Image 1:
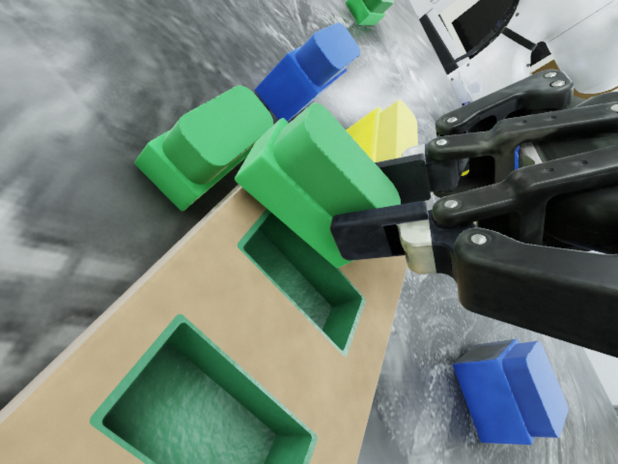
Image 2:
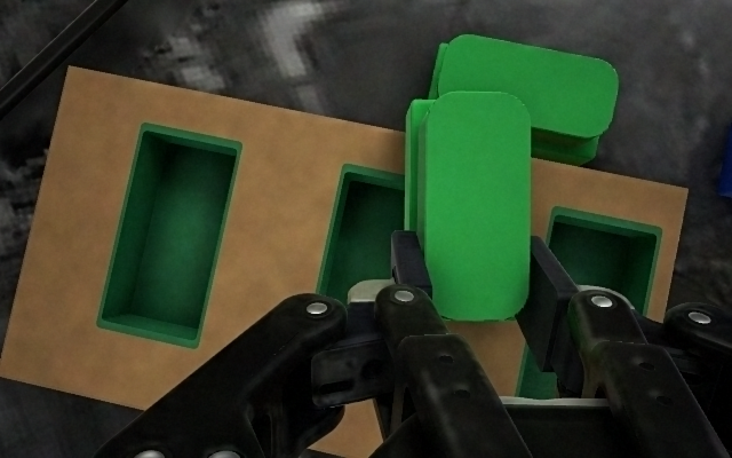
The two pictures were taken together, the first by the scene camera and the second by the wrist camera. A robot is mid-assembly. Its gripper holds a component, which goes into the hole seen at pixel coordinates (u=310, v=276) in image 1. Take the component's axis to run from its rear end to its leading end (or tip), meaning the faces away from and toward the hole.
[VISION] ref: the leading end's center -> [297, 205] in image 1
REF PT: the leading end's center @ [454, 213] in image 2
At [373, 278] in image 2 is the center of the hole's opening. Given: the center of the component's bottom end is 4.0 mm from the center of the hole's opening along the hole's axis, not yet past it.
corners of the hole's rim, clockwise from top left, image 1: [278, 203], [362, 298], [343, 352], [242, 248]
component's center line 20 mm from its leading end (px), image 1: [329, 184]
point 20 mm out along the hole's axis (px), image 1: [343, 262]
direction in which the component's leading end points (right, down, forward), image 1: [-0.70, 0.40, 0.59]
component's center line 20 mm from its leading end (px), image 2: [466, 209]
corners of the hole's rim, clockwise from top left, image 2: [345, 171], [443, 191], [402, 387], [303, 365]
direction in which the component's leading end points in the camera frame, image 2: [-0.03, 0.03, 1.00]
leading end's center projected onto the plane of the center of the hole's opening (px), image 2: [453, 214]
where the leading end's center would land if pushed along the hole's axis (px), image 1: [292, 208]
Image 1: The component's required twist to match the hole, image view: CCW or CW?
CW
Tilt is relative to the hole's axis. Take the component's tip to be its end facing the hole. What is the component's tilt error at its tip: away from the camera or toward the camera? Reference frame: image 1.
The tip is off by 4° toward the camera.
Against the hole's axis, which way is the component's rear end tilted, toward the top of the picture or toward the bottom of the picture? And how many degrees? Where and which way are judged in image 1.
up, 1°
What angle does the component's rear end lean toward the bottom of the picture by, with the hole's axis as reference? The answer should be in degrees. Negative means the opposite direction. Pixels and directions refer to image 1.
-1
